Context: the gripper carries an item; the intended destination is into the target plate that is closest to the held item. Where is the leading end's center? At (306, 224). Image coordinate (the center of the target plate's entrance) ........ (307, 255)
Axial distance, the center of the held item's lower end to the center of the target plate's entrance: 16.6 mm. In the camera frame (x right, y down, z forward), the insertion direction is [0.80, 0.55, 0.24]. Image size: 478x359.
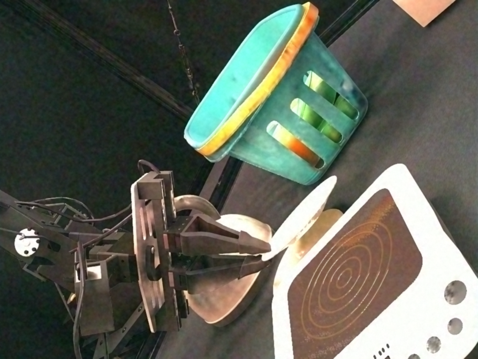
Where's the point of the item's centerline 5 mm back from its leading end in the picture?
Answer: (301, 220)
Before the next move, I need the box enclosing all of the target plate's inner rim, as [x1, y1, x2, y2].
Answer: [275, 211, 341, 300]
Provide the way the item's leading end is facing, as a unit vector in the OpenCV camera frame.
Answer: [0.75, 0.66, 0.04]
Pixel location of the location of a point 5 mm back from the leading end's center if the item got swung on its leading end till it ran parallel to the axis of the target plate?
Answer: (301, 221)
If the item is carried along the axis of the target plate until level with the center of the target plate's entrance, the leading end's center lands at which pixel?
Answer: (320, 234)
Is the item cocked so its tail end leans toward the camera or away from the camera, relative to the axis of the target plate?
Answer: Away
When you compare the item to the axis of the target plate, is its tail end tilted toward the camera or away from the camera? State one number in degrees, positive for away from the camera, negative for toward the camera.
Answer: 12
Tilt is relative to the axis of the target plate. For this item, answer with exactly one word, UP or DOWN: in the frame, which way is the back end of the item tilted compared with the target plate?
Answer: UP
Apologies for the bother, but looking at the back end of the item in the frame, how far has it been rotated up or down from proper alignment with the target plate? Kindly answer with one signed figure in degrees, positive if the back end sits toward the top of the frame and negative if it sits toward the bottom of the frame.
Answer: +7°
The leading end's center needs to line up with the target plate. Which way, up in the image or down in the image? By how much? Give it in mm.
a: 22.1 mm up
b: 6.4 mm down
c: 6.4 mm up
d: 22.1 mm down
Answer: d
